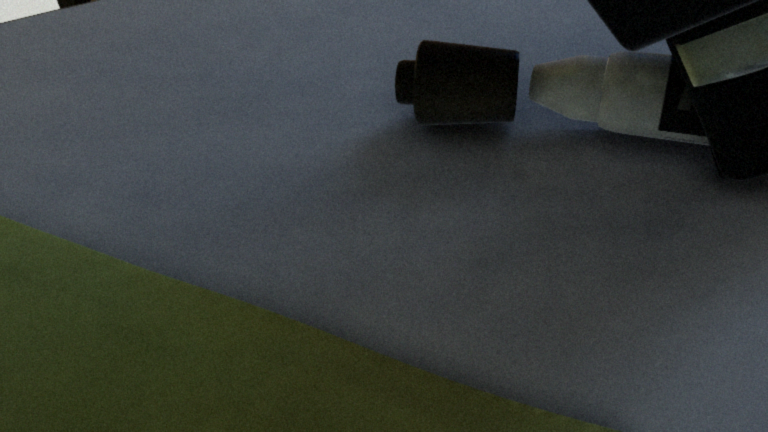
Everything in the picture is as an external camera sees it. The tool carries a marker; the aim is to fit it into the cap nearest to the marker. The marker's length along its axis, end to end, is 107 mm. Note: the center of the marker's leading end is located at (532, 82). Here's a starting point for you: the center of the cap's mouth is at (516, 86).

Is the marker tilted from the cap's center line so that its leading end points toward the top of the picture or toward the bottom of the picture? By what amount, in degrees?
Up, 4.1°

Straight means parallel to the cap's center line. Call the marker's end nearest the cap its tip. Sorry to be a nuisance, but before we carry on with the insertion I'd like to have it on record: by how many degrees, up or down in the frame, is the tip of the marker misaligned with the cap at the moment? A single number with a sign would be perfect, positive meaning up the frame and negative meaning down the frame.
+4.1°

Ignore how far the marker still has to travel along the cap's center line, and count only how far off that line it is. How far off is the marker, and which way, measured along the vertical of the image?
1.1 mm toward the top

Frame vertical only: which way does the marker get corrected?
Toward the bottom

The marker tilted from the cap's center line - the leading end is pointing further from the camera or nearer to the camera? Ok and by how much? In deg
Further, 8.6°

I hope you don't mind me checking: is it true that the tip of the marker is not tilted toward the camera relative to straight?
Yes
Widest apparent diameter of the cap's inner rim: 64 px
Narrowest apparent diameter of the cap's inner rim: 2 px
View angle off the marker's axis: 81.3°
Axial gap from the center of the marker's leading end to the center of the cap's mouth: 0.36 cm
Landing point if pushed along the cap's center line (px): (517, 81)
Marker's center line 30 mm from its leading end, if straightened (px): (670, 87)
